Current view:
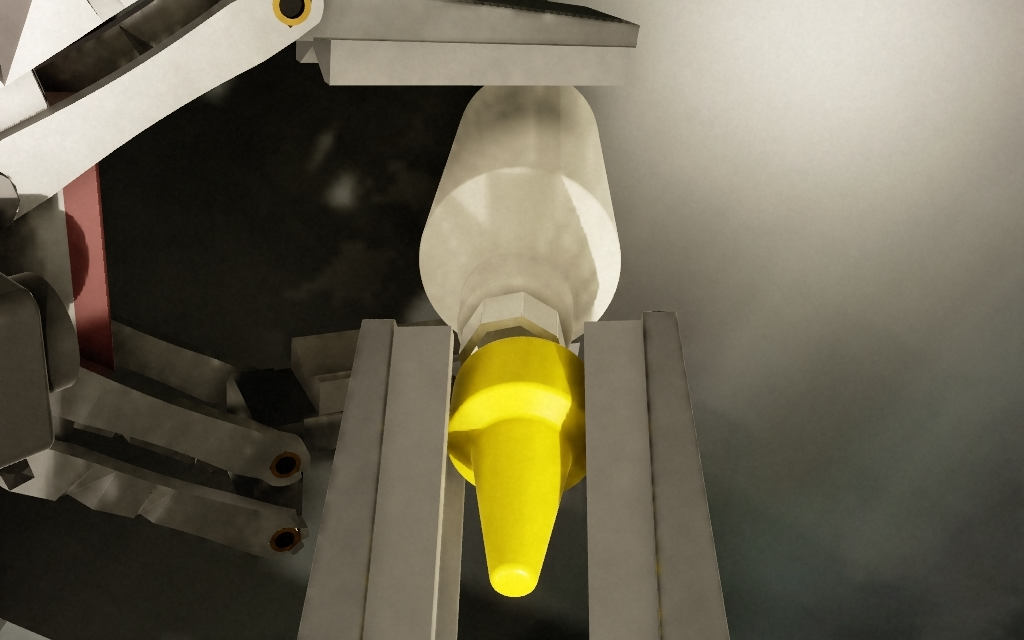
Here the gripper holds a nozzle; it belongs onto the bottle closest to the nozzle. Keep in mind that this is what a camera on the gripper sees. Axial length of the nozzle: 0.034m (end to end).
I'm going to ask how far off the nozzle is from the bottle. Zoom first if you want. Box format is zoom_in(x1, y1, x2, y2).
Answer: zoom_in(260, 190, 710, 640)
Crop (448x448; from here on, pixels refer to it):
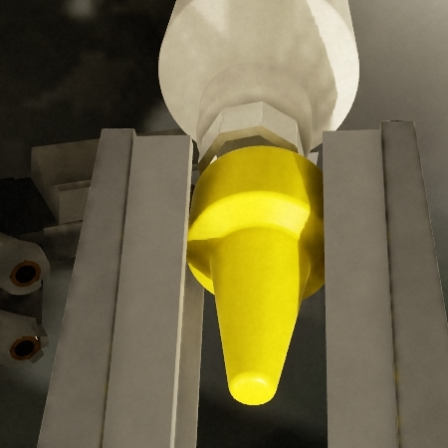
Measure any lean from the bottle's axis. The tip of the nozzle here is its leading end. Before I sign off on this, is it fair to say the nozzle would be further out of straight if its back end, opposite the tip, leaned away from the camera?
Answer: Yes
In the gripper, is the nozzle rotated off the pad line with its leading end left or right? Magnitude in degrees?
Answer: 1 degree left
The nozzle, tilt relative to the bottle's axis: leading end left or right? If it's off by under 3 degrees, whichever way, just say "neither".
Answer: neither
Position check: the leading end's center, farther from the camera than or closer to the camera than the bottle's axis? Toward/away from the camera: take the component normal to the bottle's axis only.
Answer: farther
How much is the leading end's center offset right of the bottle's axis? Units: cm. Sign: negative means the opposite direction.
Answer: +0.20
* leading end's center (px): (263, 201)
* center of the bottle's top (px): (251, 173)
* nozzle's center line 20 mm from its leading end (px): (257, 302)
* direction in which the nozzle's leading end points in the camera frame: [0.05, -0.55, 0.83]
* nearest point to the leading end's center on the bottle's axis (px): (250, 186)
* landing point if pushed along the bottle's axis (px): (264, 188)
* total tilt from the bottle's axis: 7 degrees
